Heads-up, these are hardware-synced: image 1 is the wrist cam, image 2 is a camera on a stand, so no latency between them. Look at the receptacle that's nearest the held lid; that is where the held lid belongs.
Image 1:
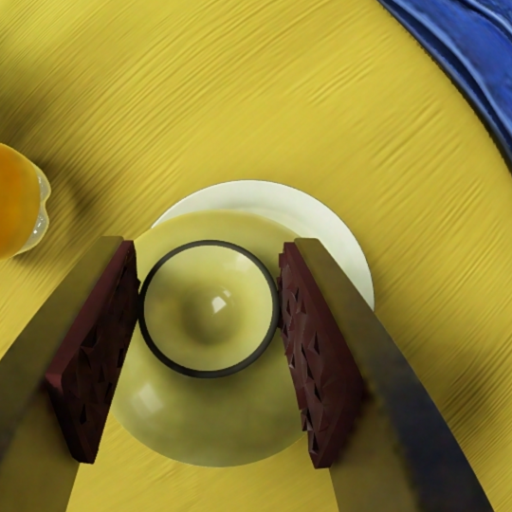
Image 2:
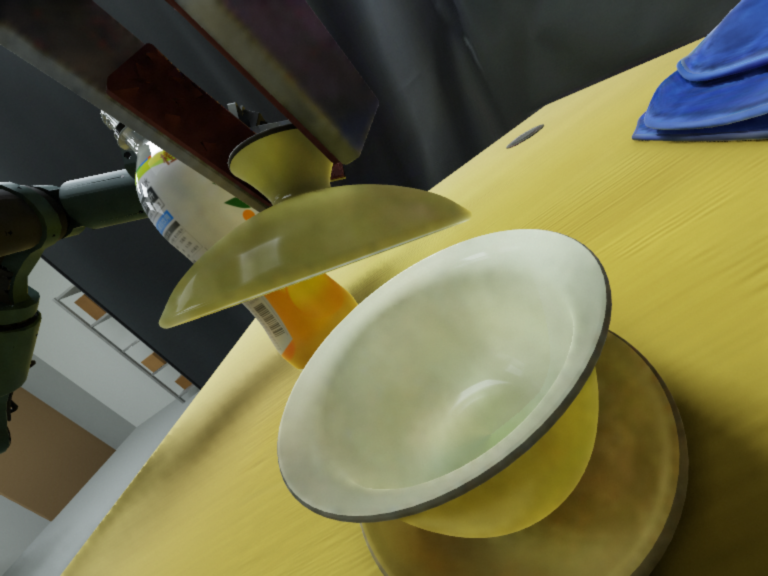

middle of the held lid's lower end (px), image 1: [216, 331]
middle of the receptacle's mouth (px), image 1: [248, 309]
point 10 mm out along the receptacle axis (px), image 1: [247, 313]
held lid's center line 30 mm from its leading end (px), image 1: [207, 306]
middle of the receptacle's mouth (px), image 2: [410, 327]
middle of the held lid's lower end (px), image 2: [330, 270]
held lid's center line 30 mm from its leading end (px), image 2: [287, 157]
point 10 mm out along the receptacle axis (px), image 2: [389, 300]
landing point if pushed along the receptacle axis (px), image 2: [385, 337]
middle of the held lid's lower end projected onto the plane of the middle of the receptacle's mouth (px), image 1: [224, 317]
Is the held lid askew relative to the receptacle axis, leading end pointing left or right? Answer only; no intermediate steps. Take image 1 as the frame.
left
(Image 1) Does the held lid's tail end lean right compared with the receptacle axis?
yes
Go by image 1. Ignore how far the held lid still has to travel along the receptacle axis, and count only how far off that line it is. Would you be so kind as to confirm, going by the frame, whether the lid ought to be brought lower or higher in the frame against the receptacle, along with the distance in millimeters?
Higher, 3 mm
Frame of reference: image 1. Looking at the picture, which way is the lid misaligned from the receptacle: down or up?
Down
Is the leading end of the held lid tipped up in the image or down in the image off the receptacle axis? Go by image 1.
down
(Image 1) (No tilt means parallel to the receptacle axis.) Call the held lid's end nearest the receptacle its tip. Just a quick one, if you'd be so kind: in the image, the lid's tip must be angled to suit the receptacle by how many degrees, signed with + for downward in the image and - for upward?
-21°
